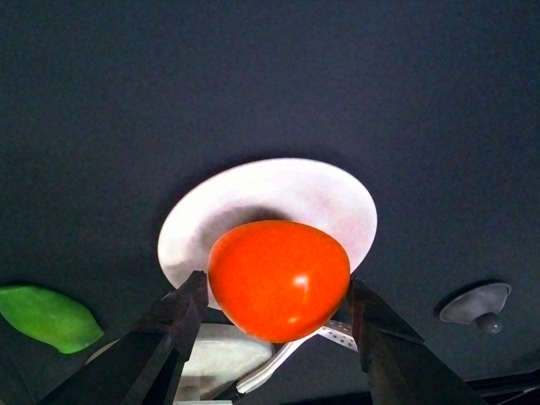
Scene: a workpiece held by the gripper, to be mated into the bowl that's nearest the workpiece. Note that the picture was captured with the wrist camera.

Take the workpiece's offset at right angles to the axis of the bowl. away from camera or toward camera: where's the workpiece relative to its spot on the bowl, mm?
toward camera, 4.0 mm
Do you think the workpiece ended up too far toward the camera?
Yes
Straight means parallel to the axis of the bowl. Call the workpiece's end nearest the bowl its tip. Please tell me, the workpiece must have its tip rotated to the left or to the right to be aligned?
To the left.
